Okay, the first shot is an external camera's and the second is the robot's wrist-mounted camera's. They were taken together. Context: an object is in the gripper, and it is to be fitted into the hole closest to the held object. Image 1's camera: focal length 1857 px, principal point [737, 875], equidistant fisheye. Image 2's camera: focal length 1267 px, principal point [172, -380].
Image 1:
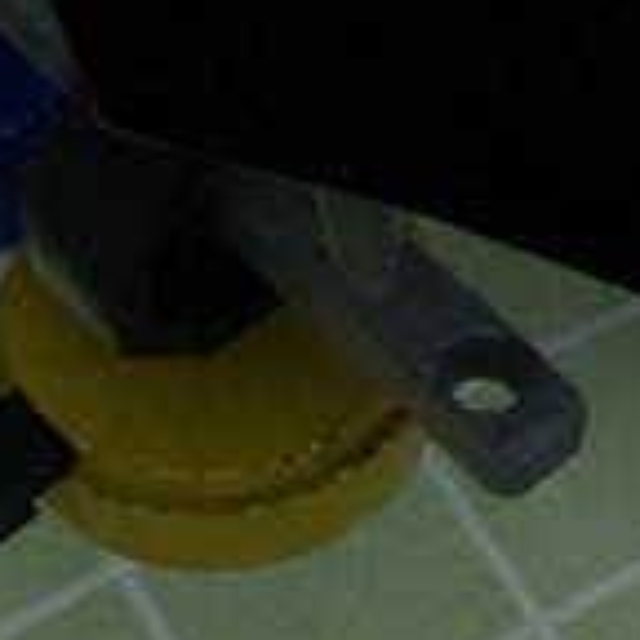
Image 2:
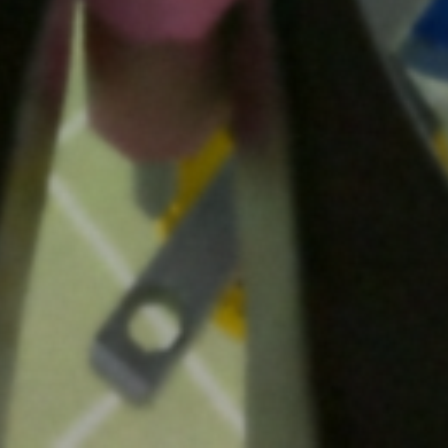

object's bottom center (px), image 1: [374, 288]
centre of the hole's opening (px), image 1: [486, 371]
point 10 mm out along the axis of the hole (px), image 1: [495, 298]
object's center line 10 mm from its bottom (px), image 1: [358, 204]
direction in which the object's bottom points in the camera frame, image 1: [-0.05, 0.32, 0.95]
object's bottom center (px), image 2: [154, 212]
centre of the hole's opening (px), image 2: [154, 318]
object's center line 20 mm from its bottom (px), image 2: [156, 124]
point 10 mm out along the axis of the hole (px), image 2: [155, 293]
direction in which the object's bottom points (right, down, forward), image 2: [-0.02, 0.77, 0.63]
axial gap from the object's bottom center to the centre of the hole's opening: 9 mm
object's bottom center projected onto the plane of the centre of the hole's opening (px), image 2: [153, 238]
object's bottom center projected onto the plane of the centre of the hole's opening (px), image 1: [373, 356]
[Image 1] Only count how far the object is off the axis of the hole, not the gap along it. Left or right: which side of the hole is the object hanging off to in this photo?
left
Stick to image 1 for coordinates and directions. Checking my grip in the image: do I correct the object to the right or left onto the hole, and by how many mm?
Right, 9 mm
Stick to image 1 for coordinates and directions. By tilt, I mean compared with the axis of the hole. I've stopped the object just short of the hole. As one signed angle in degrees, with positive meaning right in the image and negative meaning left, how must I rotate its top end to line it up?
7.2°
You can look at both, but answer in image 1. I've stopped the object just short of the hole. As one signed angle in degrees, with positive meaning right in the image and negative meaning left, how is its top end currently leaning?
-7.2°
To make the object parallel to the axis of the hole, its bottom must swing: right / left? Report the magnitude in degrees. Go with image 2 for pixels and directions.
0.2° right
